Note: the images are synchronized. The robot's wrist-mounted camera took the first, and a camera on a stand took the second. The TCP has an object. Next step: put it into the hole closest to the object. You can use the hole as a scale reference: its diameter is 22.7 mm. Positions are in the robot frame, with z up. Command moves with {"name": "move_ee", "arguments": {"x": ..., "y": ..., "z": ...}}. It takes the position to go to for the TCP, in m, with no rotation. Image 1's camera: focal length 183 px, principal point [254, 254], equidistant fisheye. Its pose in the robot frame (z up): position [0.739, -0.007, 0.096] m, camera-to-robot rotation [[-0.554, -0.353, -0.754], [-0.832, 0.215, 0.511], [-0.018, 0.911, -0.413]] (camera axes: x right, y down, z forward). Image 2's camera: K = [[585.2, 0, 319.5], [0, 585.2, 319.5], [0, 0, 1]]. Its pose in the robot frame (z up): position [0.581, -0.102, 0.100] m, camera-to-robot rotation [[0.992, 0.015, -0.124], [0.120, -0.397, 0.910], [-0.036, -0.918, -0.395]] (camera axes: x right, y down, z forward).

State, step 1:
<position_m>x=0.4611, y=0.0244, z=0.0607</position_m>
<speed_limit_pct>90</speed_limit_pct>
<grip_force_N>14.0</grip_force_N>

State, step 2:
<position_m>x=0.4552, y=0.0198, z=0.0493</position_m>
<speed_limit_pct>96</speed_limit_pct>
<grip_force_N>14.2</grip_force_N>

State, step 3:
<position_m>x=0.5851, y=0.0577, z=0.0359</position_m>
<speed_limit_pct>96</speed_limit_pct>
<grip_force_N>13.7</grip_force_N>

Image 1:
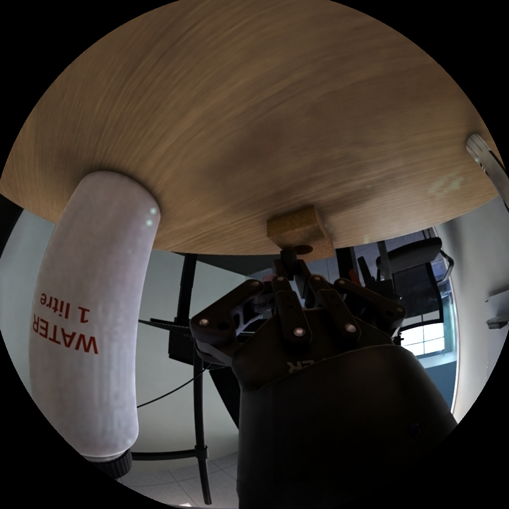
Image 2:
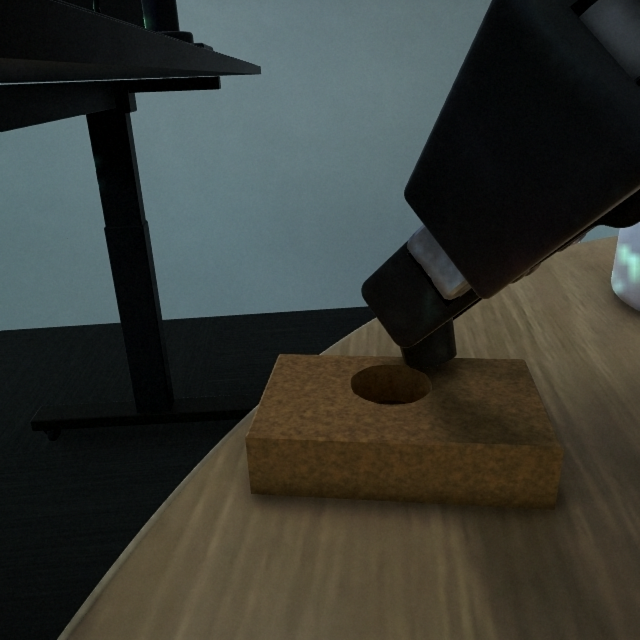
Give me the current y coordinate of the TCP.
0.0577
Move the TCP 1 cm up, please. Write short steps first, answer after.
Now at x=0.5851, y=0.0577, z=0.0359
Move by x=0.0000, y=0.0000, z=0.0100
x: 0.5851 + 0.0000 = 0.5851
y: 0.0577 + 0.0000 = 0.0577
z: 0.0359 + 0.0100 = 0.0459
Answer: {"name": "move_ee", "arguments": {"x": 0.5851, "y": 0.0577, "z": 0.0459}}
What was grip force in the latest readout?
13.7 N
